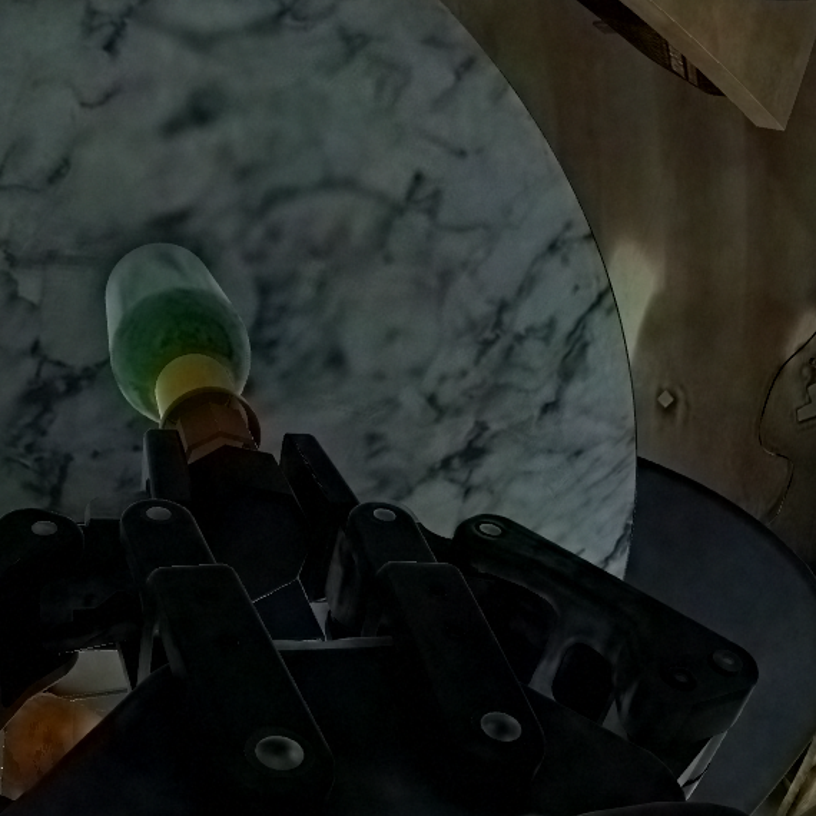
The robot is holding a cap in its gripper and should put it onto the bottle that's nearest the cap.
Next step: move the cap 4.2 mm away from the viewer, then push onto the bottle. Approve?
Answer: Yes. It's already straight, so go ahead.

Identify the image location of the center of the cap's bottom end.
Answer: x=229, y=497

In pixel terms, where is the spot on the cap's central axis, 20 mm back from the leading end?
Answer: x=247, y=546

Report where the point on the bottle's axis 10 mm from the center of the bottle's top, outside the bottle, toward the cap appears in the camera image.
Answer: x=228, y=492

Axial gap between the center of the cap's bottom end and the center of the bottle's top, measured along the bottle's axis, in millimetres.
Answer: 19.2 mm

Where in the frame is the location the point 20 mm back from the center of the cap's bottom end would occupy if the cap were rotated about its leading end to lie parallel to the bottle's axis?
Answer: x=246, y=547

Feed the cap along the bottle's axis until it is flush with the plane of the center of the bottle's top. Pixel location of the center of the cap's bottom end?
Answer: x=216, y=458
